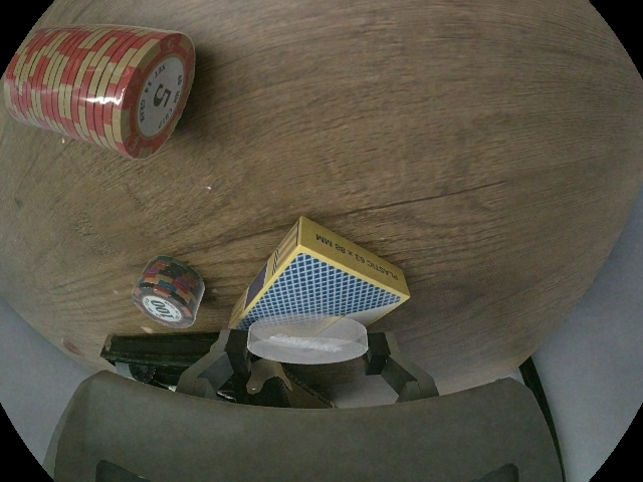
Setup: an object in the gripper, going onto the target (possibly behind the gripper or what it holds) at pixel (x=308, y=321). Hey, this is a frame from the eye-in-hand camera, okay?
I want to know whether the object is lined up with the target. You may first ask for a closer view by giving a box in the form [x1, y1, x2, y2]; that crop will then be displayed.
[150, 80, 490, 420]
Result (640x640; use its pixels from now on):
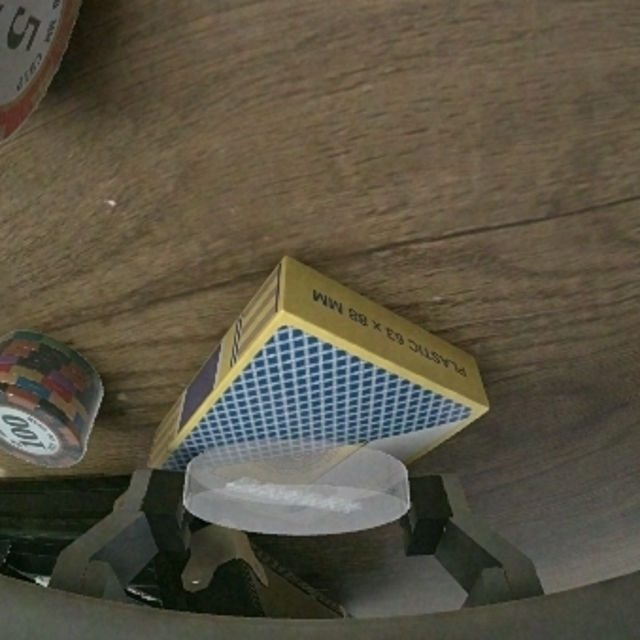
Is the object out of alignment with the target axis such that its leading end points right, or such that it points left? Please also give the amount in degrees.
0.2 degrees left
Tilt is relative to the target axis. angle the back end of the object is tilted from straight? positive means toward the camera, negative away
-10.2°
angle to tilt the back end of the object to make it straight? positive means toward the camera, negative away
+10.2°
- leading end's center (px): [296, 479]
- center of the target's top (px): [298, 455]
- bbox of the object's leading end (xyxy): [187, 438, 406, 505]
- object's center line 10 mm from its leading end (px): [296, 514]
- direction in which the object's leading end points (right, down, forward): [-0.01, -0.78, 0.63]
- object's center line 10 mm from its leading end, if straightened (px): [296, 511]
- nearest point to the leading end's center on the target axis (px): [297, 480]
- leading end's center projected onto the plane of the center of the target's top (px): [297, 453]
